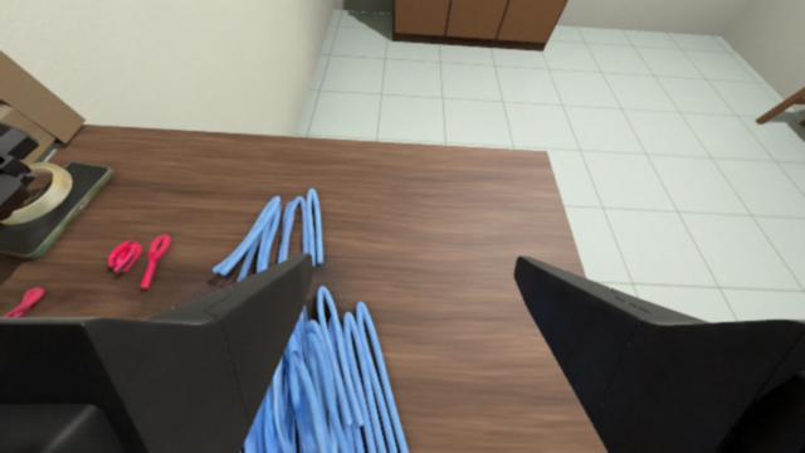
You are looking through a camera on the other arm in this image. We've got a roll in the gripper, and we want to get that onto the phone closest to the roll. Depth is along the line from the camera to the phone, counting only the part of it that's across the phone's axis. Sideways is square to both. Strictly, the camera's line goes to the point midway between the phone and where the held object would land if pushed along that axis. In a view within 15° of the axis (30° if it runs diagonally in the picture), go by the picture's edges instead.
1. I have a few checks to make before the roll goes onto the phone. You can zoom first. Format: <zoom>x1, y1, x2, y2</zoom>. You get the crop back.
<zoom>0, 130, 160, 290</zoom>
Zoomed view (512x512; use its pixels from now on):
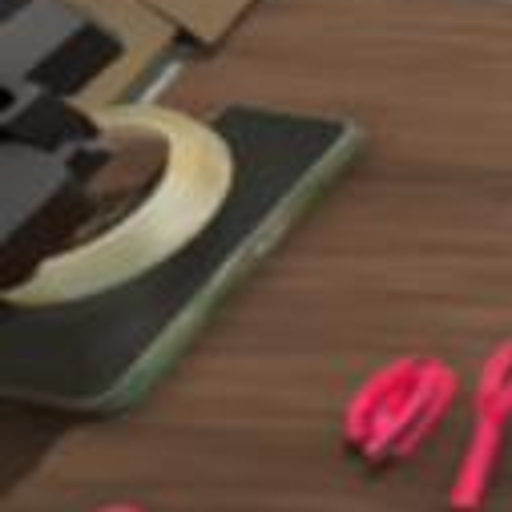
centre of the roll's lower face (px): [108, 208]
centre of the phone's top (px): [166, 238]
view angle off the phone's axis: 57°
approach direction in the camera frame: [-0.05, 0.47, 0.88]
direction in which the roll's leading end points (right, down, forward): [-0.03, 0.46, 0.89]
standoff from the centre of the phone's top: 20.5 mm
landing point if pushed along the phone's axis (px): [158, 232]
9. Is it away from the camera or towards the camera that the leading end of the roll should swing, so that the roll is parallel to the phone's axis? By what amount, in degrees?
1° away
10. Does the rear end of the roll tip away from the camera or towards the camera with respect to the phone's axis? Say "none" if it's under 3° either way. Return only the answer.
none
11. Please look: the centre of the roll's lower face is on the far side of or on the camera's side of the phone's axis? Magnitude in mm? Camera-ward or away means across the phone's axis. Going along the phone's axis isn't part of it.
Hard to tell from this view: probably between 2.0 mm to the camera's side and 9.0 mm to the far side. A closer look or another angle would help.
